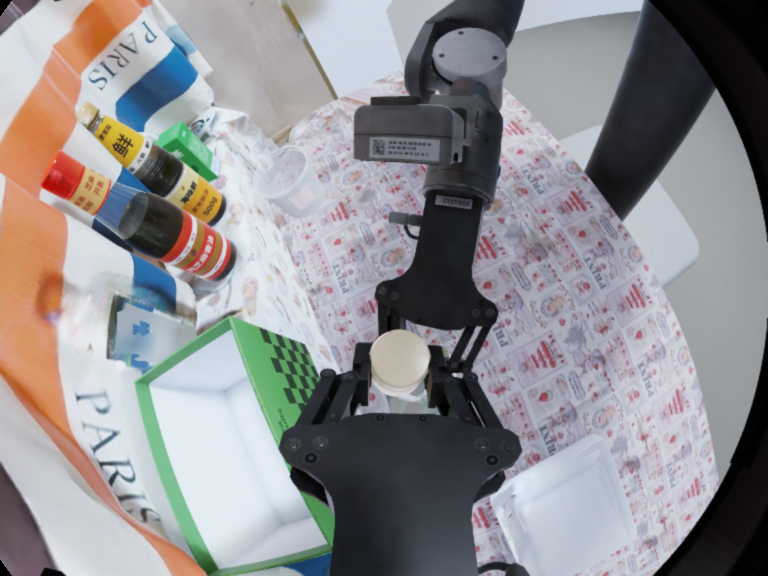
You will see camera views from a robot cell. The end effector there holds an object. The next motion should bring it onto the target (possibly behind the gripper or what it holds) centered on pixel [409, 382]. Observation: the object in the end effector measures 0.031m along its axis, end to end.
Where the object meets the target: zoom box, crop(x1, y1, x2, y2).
crop(340, 330, 460, 450)
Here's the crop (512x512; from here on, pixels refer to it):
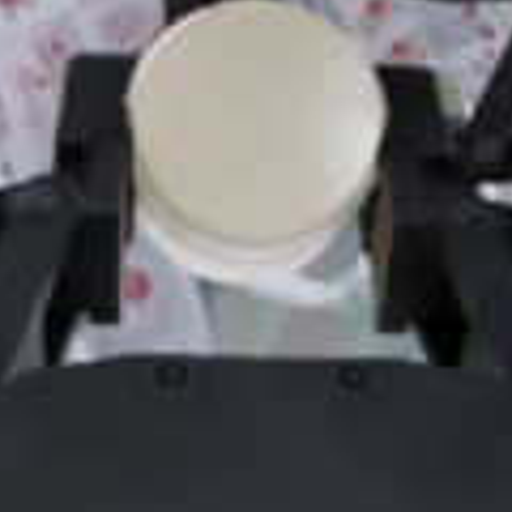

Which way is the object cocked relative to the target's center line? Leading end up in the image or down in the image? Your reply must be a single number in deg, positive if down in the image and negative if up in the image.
11

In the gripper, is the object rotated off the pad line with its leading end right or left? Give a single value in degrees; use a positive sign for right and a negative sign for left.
0

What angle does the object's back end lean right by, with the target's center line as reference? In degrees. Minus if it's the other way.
15

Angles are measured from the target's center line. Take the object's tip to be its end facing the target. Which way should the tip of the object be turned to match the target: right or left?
Right

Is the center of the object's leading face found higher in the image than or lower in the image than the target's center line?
higher

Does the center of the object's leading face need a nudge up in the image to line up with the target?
no

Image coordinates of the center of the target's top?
(295, 223)

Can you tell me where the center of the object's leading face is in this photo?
(242, 175)

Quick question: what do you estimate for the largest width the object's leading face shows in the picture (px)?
220 px

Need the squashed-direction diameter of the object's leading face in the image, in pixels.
212 px

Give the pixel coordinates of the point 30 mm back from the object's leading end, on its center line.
(257, 119)

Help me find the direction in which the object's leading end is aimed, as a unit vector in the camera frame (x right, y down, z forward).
[-0.02, 0.45, 0.89]

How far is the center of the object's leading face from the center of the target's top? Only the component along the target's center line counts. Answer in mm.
Hard to tell from nearly end-on: about 0 to 20 mm. A side view would settle it.

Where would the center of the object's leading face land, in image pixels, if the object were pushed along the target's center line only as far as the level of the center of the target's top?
(262, 177)

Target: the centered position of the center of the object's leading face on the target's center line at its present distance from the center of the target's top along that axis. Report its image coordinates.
(278, 224)

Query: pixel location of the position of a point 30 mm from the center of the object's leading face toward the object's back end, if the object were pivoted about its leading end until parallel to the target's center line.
(186, 168)
